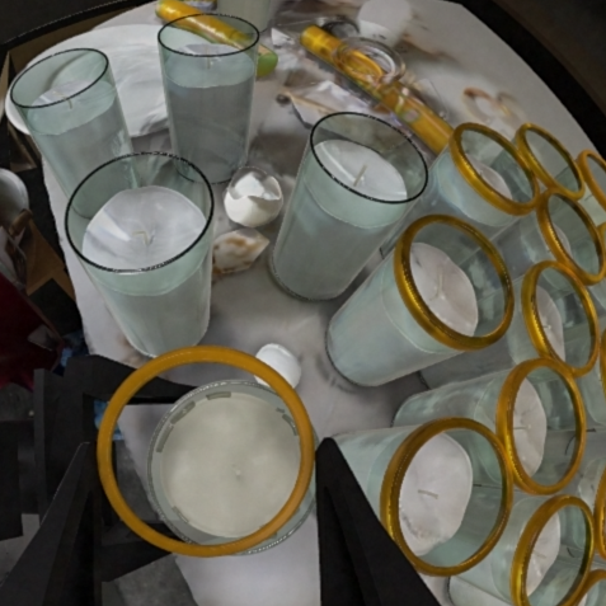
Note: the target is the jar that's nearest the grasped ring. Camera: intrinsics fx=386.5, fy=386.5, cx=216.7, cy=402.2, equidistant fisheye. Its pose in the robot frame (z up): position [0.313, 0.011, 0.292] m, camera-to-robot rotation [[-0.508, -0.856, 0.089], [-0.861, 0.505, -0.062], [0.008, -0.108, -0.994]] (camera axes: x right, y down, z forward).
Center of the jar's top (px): [236, 469]
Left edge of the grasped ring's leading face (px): [101, 452]
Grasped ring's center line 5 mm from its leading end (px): [206, 457]
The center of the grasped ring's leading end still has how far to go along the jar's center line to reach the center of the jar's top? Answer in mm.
Hard to tell when looking along the axis: about 1 to 17 mm. A look from the side would settle it.
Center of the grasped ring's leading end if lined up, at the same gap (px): [238, 471]
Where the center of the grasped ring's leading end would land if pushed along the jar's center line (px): [206, 452]
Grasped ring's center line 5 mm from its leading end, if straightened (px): [205, 454]
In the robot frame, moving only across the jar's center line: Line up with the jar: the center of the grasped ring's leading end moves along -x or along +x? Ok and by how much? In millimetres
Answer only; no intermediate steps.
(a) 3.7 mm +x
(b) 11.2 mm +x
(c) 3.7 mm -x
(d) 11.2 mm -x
d
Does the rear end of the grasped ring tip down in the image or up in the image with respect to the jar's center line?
Down
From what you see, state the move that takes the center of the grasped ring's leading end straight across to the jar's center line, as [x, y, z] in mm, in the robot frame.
[-11.2, -6.6, 0.0]
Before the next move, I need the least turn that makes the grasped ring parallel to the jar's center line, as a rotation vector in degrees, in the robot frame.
[5, 12, 0]
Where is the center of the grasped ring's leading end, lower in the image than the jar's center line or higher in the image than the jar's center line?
Higher
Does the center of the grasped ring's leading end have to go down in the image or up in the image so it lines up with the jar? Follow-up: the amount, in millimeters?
Down, 6.3 mm
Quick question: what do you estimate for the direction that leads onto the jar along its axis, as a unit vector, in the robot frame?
[0.00, 0.00, -1.00]
